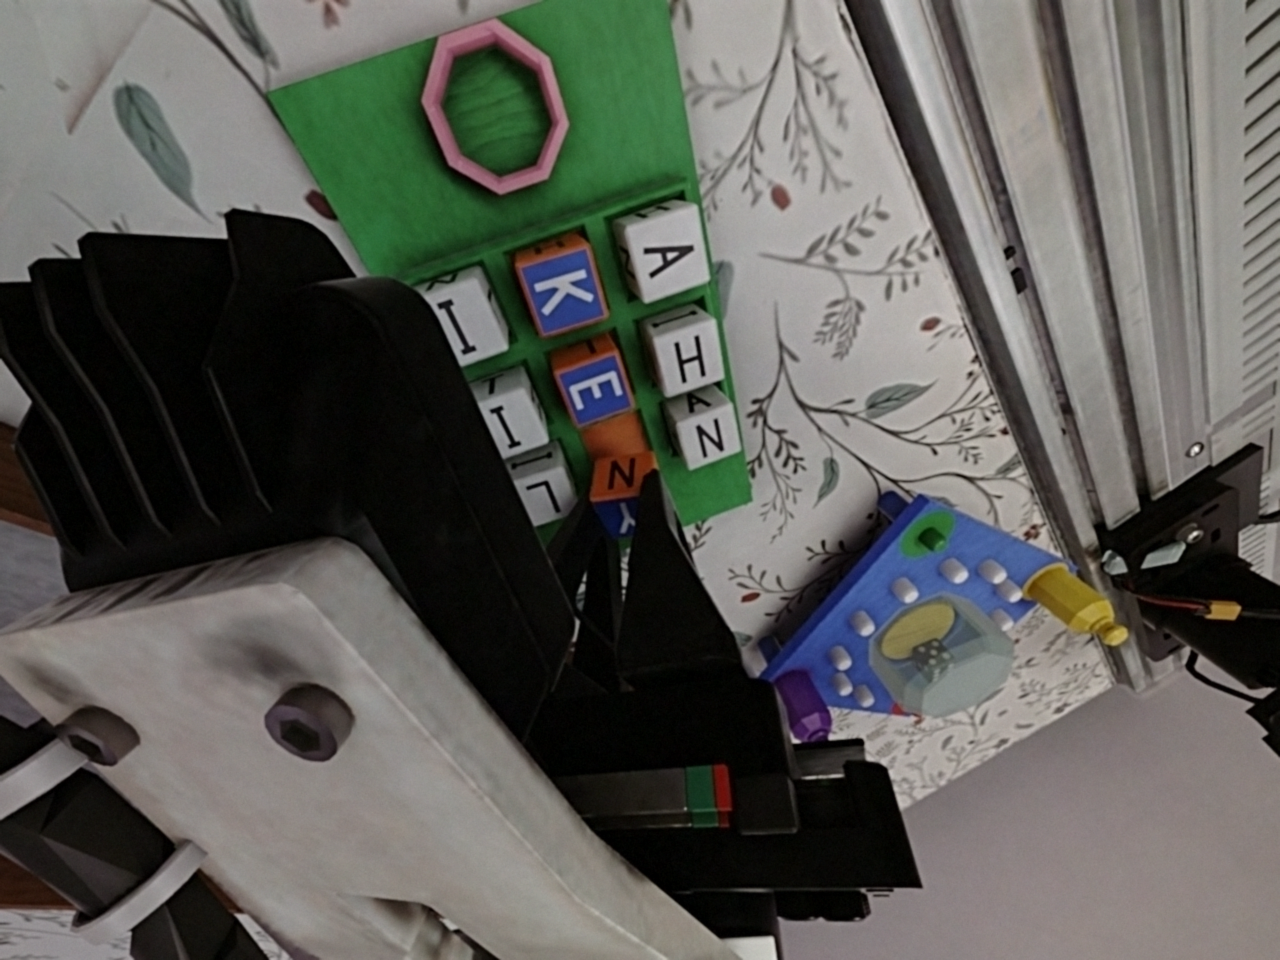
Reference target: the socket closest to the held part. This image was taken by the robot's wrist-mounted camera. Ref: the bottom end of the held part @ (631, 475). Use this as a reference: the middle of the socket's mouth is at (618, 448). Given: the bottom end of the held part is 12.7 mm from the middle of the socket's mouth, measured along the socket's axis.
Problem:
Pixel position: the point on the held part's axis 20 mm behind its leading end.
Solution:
(627, 517)
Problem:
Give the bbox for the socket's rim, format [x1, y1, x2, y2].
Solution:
[576, 408, 656, 484]
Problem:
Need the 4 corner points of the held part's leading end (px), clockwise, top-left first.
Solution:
(595, 457), (653, 448), (665, 491), (610, 499)
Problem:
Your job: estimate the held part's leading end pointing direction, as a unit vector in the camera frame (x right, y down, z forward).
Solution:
[0.04, -0.68, 0.73]
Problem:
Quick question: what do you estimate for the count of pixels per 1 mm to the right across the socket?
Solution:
2.8
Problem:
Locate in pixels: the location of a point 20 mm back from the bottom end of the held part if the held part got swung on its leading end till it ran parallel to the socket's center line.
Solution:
(644, 508)
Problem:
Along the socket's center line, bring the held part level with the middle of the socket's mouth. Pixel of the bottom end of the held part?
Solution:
(623, 457)
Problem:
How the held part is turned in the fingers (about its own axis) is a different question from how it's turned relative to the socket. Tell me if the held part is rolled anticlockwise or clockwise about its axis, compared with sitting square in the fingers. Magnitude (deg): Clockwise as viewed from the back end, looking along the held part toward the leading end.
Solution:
clockwise, 8 degrees
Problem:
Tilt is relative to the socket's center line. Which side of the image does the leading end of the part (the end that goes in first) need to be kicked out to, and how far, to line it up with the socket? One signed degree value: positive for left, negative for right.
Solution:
18°
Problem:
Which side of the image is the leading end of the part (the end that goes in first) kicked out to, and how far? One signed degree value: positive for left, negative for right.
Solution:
-18°
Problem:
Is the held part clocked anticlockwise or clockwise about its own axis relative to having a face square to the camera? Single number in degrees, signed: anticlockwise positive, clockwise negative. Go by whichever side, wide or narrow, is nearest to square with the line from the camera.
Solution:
+17
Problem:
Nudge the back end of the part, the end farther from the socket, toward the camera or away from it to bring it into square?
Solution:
Toward the camera
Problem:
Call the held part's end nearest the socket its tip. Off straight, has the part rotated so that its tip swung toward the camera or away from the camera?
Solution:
Toward the camera
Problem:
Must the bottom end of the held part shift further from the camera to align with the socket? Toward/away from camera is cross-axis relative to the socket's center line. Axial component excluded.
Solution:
no
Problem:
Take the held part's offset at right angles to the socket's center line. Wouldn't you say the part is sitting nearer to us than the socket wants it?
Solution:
No
